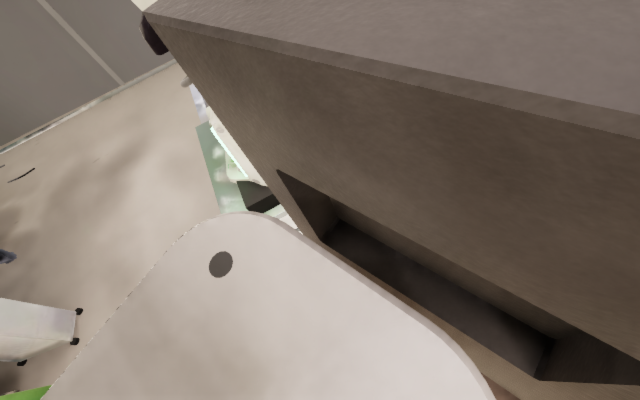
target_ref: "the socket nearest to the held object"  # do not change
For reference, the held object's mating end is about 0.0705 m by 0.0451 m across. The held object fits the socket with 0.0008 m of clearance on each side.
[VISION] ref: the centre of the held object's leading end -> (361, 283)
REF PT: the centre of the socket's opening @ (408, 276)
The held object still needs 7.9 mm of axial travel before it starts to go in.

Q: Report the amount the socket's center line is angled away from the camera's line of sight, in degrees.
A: 76
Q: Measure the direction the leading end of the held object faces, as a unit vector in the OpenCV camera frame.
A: [0.58, -0.78, 0.22]
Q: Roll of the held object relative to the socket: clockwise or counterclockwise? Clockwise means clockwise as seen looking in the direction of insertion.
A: Clockwise
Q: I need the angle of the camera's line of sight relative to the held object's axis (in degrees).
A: 86
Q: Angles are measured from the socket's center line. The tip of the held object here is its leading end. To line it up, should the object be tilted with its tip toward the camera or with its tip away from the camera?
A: Tilt it 4° with its tip away from the camera.
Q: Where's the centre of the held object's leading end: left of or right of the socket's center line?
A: Left
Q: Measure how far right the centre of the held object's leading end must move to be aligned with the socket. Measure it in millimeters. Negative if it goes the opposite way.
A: 8.5
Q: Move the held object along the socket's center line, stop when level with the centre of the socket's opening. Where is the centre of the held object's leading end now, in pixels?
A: (378, 258)
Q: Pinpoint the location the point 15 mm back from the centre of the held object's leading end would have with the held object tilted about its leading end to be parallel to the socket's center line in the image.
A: (327, 335)
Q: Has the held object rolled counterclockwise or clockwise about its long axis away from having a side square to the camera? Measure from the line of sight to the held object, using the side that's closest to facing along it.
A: Counterclockwise
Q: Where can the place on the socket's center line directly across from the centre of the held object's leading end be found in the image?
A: (391, 303)
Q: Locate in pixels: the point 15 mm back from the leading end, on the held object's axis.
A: (327, 335)
